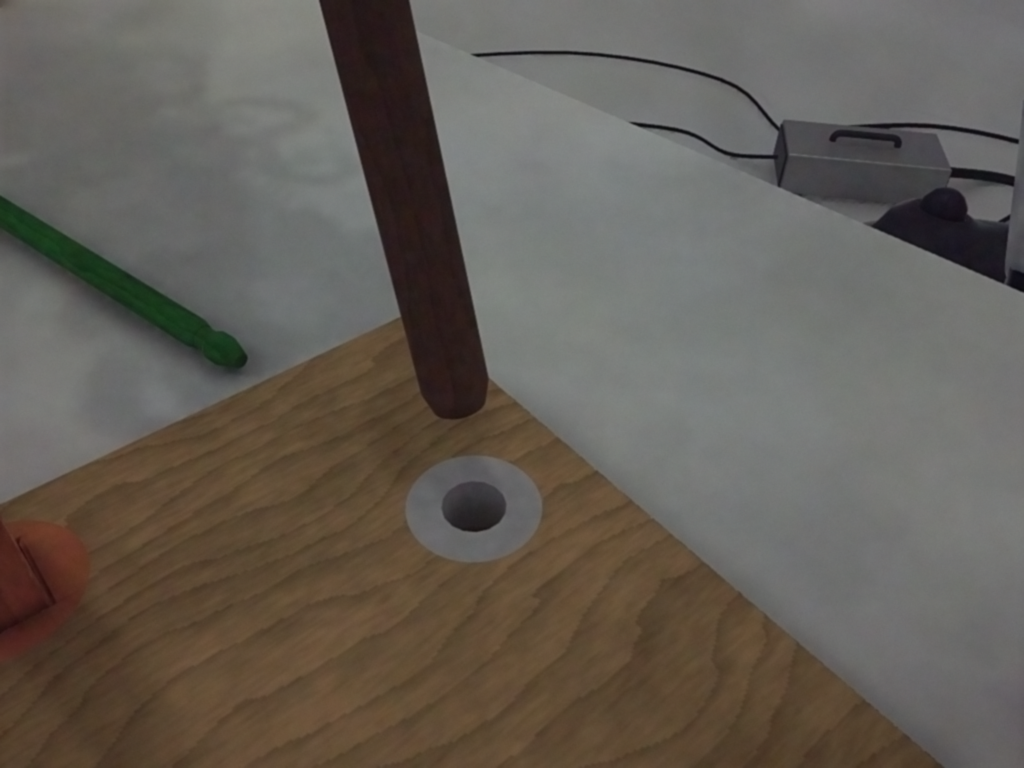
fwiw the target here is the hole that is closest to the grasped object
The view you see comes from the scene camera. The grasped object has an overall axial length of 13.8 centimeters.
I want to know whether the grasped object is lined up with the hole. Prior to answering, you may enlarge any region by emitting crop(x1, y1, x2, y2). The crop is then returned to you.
crop(230, 220, 710, 700)
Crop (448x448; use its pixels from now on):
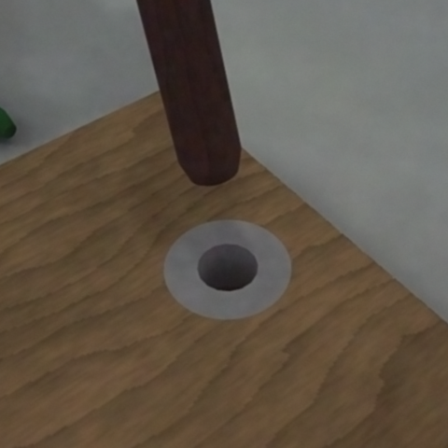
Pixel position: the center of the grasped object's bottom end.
(214, 172)
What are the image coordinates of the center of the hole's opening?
(227, 266)
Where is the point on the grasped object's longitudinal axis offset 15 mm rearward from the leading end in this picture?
(196, 96)
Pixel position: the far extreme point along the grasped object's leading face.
(214, 158)
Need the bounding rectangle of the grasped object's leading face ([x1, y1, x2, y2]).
[186, 157, 241, 188]
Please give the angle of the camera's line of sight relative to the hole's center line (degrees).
39
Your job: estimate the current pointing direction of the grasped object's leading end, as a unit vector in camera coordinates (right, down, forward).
[0.16, 0.84, 0.52]
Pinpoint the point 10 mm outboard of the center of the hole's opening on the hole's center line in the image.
(227, 231)
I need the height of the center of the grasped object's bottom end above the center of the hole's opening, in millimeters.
22.9
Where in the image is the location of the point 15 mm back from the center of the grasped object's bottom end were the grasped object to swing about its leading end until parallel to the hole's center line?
(212, 105)
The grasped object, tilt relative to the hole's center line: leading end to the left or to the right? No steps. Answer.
right
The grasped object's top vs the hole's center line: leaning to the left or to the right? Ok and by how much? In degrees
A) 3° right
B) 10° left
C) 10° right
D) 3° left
B
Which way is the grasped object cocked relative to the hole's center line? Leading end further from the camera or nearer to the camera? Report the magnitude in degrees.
12° nearer
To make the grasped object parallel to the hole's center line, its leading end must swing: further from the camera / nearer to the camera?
further
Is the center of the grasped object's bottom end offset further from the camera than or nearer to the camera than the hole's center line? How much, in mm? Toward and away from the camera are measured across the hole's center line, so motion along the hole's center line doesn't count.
2.0 mm further
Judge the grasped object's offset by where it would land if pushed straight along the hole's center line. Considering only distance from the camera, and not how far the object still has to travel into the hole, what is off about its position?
It is too far from the camera
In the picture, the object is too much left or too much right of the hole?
Too much left
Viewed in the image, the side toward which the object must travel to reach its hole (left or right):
Right
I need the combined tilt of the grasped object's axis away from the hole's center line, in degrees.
15
